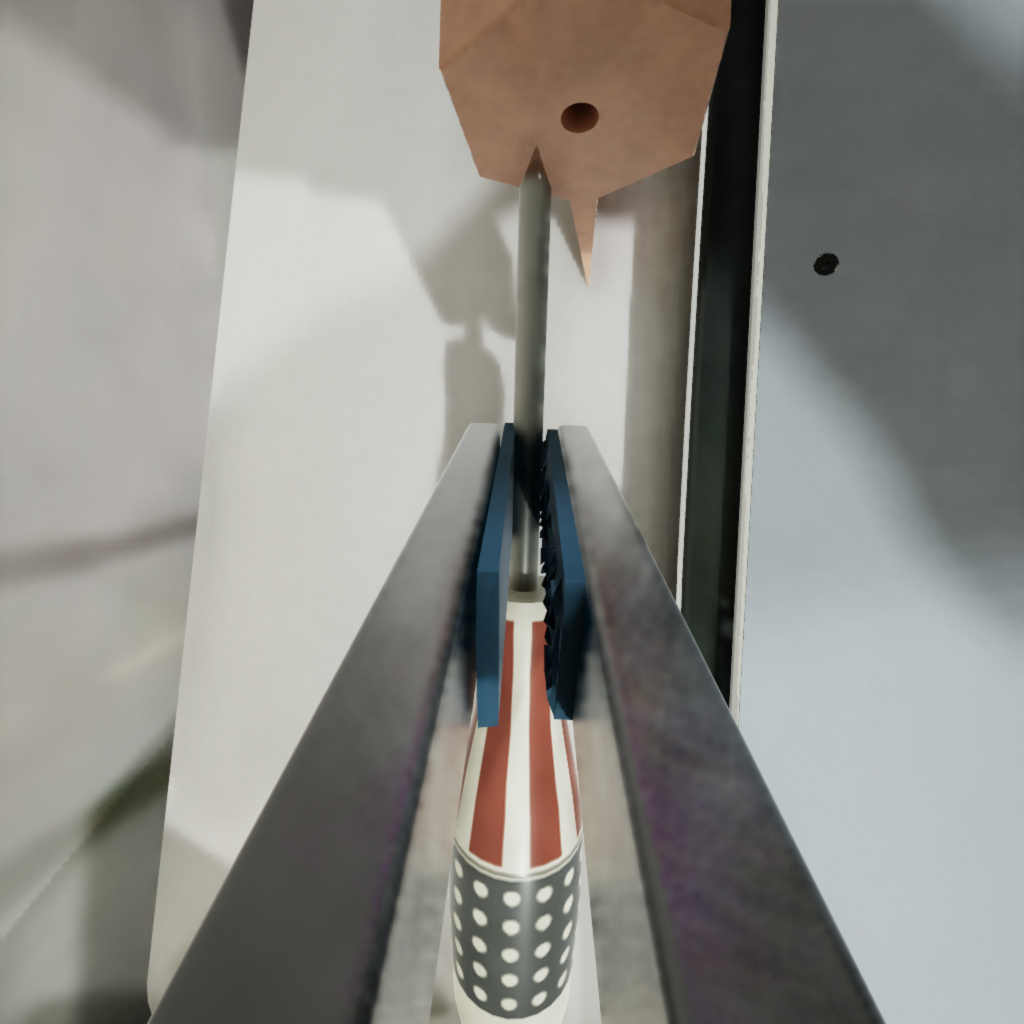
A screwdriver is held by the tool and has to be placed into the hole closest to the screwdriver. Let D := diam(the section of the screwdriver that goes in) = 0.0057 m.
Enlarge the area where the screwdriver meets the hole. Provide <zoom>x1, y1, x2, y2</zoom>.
<zoom>360, 60, 660, 360</zoom>
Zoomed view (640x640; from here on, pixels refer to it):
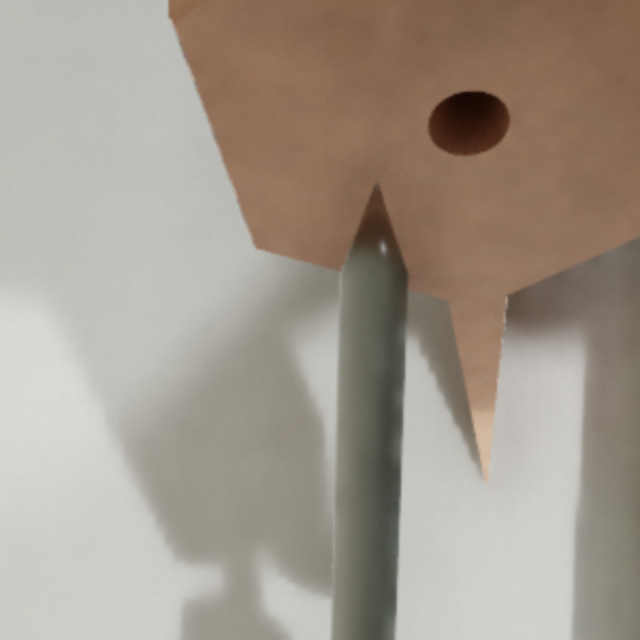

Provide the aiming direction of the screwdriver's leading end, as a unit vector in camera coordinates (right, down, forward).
[0.03, -0.98, -0.19]

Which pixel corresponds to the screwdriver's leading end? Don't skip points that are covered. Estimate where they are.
[377, 179]

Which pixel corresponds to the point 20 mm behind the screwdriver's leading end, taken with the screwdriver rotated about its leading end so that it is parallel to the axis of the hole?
[368, 434]

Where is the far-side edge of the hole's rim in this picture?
[465, 156]

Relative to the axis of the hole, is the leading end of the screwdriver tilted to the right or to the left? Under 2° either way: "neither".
neither

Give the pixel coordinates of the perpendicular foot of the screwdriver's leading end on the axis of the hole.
[466, 179]

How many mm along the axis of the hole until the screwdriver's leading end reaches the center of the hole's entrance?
4.3 mm

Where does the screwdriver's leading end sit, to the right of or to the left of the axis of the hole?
left

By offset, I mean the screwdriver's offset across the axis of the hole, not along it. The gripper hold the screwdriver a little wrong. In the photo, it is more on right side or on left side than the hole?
Left side

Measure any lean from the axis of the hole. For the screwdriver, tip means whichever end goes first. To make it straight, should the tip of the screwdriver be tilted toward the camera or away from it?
The tip should be tilted 9° away from the camera.

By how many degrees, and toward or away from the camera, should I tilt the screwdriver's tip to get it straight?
9 degrees, away from the camera.

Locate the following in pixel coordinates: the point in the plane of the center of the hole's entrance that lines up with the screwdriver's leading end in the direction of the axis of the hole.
[378, 124]

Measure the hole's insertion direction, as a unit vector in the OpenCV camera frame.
[0.03, -1.00, -0.03]

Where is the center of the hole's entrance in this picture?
[468, 124]

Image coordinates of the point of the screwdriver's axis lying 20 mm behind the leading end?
[367, 450]
